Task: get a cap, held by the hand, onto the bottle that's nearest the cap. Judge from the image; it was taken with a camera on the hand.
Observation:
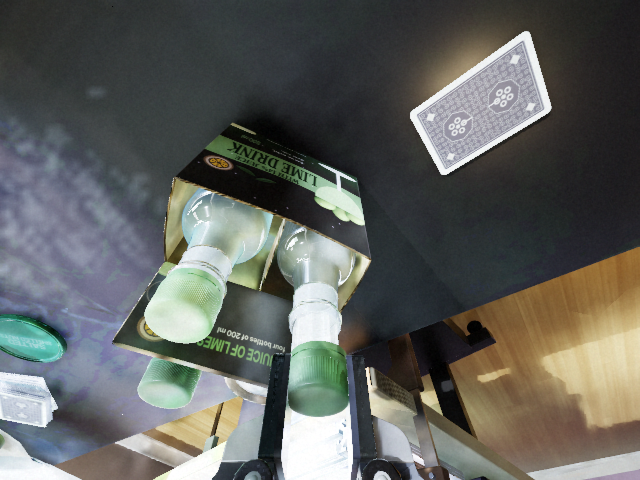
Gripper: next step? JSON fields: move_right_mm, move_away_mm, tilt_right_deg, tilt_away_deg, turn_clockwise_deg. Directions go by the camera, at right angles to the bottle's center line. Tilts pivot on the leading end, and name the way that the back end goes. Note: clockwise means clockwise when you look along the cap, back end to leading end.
{"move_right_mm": -1.6, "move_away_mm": -1.8, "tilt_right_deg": 0, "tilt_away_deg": 0, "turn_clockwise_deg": 0}
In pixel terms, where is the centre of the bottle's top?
(314, 353)
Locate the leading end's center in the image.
(318, 358)
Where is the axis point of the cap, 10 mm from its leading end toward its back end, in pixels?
(318, 380)
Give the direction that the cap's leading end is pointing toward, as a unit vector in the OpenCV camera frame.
[0.00, -0.56, 0.83]
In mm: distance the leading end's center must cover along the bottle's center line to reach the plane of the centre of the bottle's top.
1 mm
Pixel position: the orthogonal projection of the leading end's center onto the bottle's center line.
(314, 356)
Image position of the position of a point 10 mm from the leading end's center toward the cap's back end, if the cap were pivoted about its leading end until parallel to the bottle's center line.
(318, 380)
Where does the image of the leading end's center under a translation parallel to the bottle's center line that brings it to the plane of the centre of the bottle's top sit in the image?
(318, 356)
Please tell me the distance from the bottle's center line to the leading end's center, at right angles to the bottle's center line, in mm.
2
